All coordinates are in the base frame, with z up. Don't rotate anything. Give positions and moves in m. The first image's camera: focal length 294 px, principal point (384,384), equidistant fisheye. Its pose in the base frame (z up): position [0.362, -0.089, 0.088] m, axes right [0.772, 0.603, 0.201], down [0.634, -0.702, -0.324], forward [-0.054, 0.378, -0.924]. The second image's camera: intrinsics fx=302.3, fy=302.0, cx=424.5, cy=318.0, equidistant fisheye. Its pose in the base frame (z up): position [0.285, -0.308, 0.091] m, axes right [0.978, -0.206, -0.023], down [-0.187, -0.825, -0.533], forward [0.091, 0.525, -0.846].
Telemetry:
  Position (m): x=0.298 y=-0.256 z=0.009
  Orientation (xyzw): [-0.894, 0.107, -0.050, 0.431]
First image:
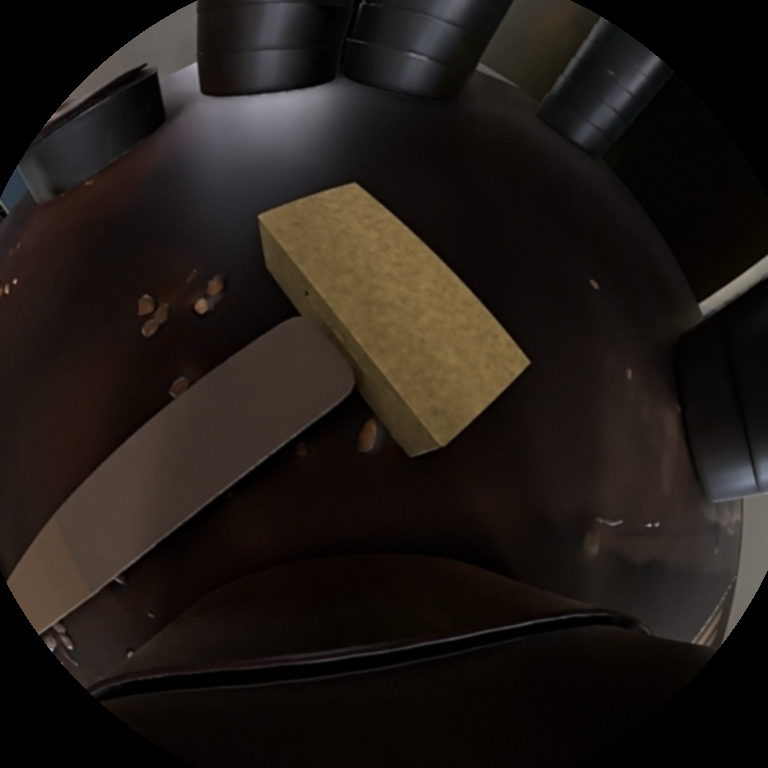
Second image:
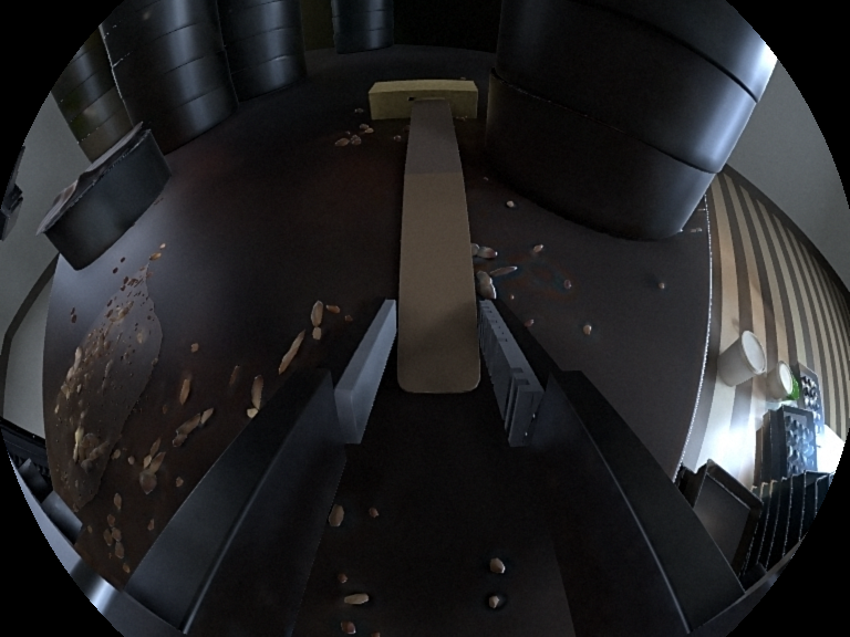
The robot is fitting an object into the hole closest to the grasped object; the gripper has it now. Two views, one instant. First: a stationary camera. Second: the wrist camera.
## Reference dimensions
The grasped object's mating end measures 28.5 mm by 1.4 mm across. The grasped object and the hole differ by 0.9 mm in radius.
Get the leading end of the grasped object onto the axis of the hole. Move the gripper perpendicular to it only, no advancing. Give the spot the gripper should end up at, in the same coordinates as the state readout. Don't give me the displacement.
x=0.295 y=-0.255 z=0.010
